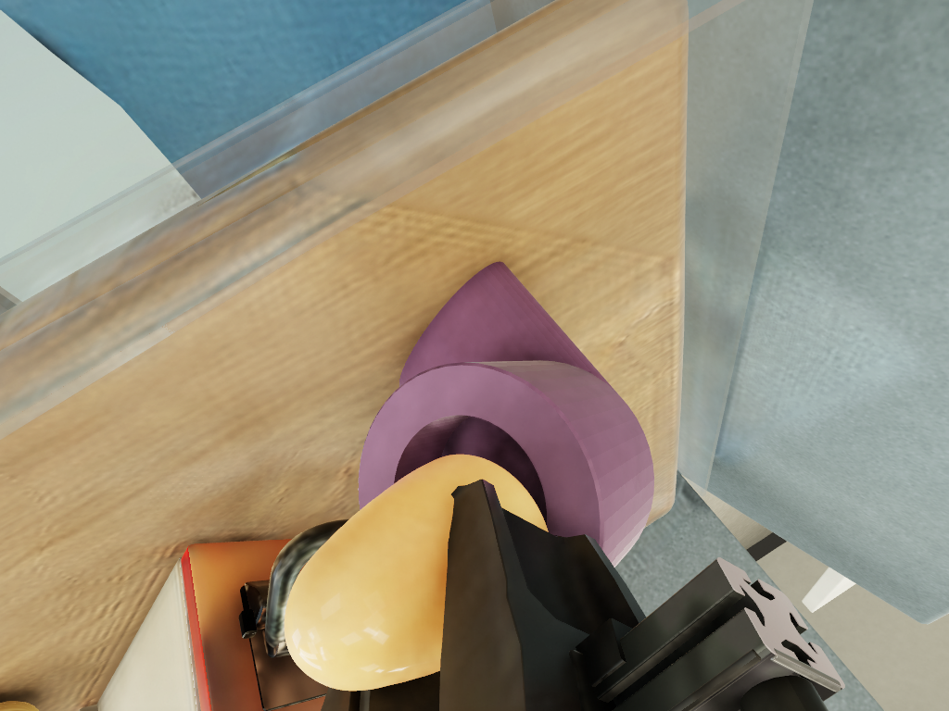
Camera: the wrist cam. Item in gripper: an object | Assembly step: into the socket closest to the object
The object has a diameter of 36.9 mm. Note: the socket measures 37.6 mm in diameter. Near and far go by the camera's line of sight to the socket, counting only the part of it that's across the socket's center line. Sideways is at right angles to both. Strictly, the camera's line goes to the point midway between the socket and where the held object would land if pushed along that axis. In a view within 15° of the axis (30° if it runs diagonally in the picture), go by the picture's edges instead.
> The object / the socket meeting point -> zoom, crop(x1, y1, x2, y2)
crop(170, 260, 620, 710)
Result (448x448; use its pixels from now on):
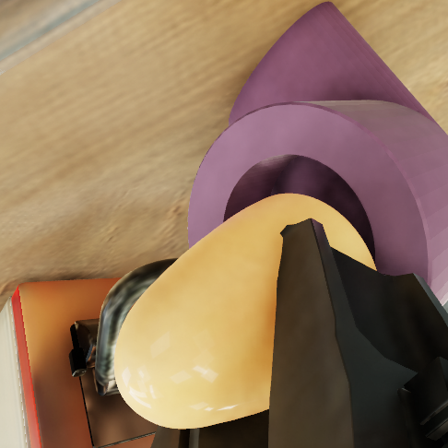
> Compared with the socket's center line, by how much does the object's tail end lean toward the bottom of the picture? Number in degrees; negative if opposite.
0.3
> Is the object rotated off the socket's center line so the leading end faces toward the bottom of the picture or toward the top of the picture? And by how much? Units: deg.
0.3 degrees up
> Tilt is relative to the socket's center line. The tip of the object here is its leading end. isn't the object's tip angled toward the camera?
yes
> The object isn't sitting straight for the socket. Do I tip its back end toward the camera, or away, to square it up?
Toward
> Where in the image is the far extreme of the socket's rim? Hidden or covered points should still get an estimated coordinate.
(231, 275)
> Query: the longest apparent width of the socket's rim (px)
182
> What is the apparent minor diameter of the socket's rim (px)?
147
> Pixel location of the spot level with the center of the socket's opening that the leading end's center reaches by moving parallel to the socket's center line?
(306, 278)
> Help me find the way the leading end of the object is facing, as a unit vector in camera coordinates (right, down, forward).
[0.52, -0.02, 0.85]
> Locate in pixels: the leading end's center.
(302, 281)
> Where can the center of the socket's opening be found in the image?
(292, 243)
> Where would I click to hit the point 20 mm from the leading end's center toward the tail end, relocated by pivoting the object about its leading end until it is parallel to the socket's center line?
(244, 314)
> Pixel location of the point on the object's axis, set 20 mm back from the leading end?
(242, 316)
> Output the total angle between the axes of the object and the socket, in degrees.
1.7
